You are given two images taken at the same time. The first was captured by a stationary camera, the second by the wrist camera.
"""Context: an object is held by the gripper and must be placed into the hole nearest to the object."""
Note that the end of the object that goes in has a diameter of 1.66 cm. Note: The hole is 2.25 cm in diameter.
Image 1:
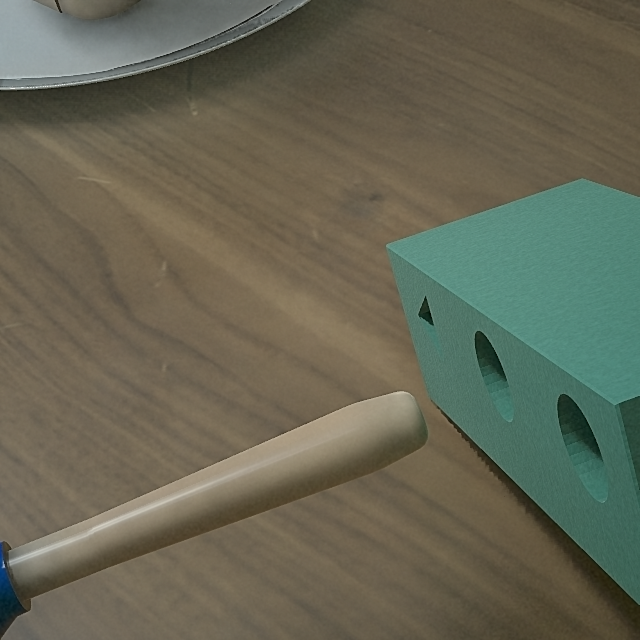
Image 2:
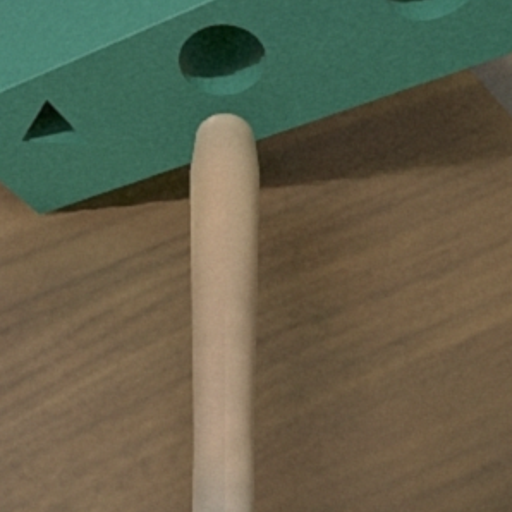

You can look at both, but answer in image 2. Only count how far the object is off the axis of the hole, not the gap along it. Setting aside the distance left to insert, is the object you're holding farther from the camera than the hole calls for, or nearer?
Farther
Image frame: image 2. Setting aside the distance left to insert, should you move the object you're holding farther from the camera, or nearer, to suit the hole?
Nearer
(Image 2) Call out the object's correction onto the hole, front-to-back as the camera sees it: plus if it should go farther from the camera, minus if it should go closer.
-3.9 mm
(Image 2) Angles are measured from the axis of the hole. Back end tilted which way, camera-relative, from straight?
Away from the camera.
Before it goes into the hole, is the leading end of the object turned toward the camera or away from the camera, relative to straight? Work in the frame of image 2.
toward
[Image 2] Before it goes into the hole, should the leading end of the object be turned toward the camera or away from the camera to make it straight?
away
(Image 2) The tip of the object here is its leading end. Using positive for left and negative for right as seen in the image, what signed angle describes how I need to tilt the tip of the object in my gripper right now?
2°
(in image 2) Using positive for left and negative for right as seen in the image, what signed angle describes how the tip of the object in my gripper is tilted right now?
-2°
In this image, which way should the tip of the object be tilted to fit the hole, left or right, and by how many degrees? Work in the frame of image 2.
Left, 2 degrees
